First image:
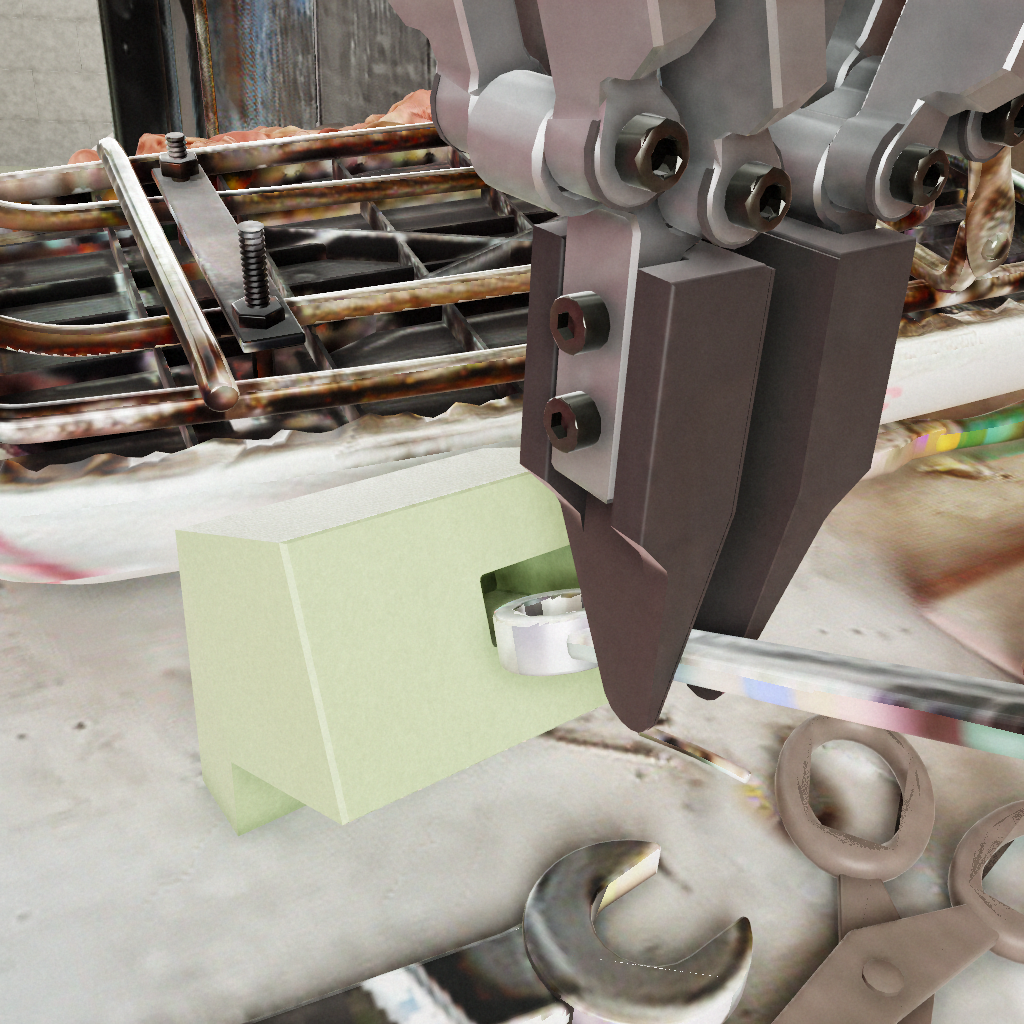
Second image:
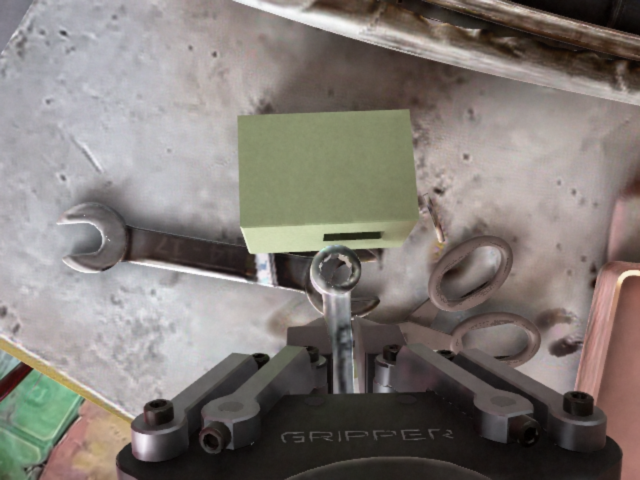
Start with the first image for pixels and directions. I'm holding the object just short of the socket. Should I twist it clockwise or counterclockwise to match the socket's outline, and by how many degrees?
Counterclockwise, 3 degrees.

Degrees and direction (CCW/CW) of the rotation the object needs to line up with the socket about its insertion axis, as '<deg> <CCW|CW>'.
3 CCW

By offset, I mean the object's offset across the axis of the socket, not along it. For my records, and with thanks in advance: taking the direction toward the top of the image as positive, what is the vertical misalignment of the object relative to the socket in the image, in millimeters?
-5.1 mm

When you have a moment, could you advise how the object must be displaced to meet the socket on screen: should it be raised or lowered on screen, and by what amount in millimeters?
Raised, 5.1 mm

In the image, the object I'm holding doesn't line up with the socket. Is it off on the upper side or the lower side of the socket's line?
lower

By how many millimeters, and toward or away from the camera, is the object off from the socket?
5.2 mm toward the camera.

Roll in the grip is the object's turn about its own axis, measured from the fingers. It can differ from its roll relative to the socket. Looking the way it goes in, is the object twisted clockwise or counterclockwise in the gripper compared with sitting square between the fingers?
It's twisted clockwise in the gripper.

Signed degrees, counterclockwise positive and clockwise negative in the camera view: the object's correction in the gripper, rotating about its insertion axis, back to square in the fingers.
3°
